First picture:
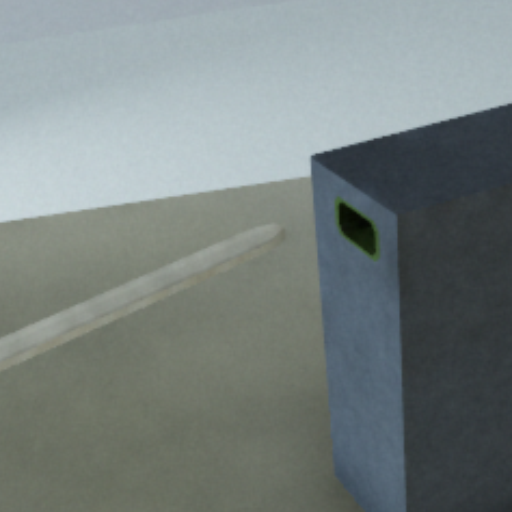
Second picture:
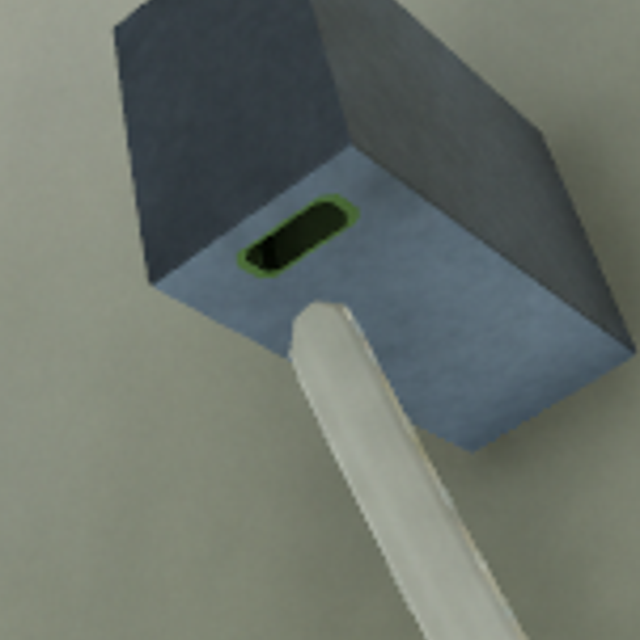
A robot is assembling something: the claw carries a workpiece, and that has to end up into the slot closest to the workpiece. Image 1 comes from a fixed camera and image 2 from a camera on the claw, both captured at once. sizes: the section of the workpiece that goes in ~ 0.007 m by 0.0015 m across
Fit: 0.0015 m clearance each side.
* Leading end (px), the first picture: (280, 230)
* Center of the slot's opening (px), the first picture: (356, 228)
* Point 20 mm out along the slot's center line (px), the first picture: (210, 269)
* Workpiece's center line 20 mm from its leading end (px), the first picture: (136, 294)
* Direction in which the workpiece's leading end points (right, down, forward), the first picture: [0.86, -0.41, 0.29]
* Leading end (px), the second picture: (309, 313)
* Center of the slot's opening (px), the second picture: (297, 237)
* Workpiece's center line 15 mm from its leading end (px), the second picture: (379, 455)
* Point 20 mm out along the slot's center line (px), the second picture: (345, 422)
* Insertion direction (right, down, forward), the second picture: [-0.31, -0.71, 0.63]
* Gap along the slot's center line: 11 mm
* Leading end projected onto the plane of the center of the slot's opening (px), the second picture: (285, 217)
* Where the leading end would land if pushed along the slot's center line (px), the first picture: (359, 208)
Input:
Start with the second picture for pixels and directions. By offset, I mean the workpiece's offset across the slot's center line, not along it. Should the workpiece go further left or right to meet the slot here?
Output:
right
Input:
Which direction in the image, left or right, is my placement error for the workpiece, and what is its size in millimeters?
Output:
Left, 1 mm
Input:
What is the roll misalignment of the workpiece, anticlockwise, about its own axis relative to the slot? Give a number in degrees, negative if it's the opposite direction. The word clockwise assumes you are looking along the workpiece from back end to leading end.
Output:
8
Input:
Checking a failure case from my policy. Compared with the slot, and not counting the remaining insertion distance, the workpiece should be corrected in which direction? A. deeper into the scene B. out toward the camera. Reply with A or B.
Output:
A
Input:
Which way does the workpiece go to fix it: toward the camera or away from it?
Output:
Away from the camera, 3 mm.
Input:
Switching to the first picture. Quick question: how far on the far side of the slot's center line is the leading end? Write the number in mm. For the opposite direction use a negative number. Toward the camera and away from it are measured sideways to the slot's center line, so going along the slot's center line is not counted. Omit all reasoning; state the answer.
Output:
-2
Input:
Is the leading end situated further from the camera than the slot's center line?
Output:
No
